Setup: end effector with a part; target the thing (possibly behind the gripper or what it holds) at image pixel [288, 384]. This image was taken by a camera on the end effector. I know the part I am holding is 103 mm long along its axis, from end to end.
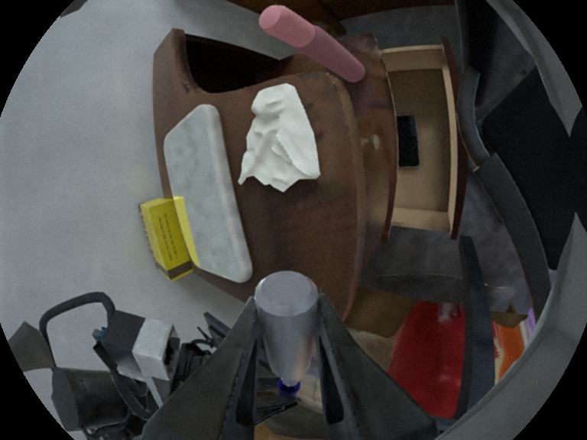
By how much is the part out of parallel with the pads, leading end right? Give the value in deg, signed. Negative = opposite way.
1
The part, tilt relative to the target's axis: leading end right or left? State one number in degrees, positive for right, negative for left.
5
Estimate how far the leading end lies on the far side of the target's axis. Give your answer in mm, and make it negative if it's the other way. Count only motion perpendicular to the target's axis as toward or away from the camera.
1
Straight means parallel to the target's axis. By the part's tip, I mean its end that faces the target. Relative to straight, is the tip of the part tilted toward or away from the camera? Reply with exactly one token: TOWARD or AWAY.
AWAY
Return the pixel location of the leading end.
x=290, y=378
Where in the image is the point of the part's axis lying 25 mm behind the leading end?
x=289, y=366
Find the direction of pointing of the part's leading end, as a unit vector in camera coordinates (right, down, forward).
[0.01, 0.89, 0.45]
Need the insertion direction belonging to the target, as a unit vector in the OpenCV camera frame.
[-0.09, 0.92, 0.38]
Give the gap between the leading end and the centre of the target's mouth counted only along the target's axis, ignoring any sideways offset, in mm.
10
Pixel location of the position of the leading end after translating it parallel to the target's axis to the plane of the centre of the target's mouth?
x=289, y=383
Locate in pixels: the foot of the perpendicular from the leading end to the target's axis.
x=289, y=379
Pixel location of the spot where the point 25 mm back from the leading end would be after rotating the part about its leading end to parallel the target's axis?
x=293, y=364
